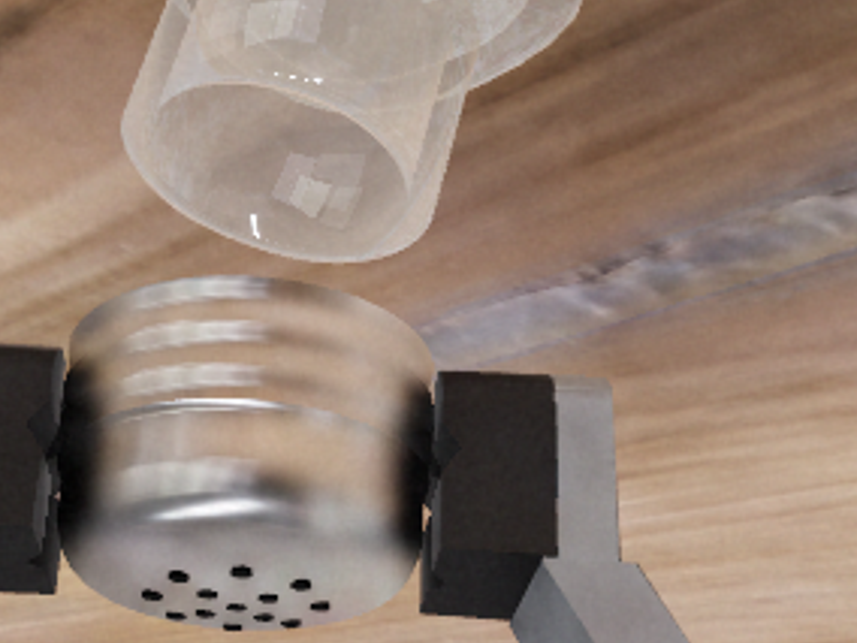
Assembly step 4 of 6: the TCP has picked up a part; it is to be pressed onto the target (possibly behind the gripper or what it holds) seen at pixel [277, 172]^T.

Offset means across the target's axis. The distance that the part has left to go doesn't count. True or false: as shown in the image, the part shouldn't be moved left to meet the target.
False
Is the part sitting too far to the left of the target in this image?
No
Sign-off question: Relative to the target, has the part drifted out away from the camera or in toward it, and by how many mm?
Out away from the camera, 3.3 mm
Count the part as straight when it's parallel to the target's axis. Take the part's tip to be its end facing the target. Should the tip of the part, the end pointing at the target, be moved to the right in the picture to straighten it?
Yes
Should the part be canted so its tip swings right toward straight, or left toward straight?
Right
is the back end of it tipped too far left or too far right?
right
